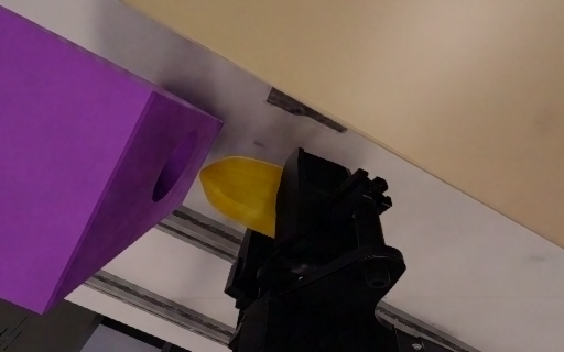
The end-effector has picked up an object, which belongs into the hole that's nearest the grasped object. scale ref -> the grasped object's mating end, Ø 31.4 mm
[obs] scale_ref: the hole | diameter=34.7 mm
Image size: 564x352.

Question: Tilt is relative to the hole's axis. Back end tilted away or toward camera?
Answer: away
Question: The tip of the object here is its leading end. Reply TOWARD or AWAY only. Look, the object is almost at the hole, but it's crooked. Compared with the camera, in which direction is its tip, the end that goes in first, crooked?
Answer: TOWARD
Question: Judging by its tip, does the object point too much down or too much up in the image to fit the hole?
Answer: down
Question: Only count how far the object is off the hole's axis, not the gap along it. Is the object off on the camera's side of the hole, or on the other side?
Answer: the camera's side
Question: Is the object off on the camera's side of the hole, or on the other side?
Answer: the camera's side
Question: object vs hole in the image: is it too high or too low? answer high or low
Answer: high
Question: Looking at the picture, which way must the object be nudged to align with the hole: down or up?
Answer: Down
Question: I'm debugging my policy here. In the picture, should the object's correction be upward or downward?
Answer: Downward
